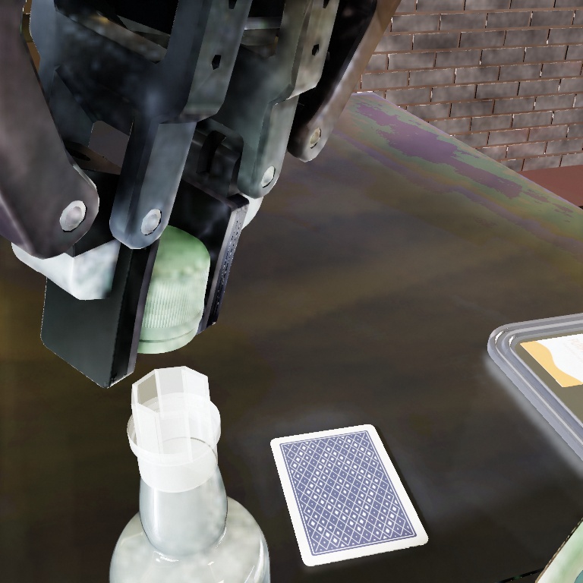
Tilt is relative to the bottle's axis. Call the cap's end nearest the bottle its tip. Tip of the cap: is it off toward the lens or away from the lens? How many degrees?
Away from the lens, 5.7°

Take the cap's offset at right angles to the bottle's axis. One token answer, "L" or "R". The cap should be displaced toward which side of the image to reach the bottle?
R

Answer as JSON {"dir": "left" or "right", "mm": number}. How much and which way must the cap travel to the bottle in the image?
{"dir": "right", "mm": 3.9}

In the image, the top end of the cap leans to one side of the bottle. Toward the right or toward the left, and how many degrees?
Toward the right, 11.6°
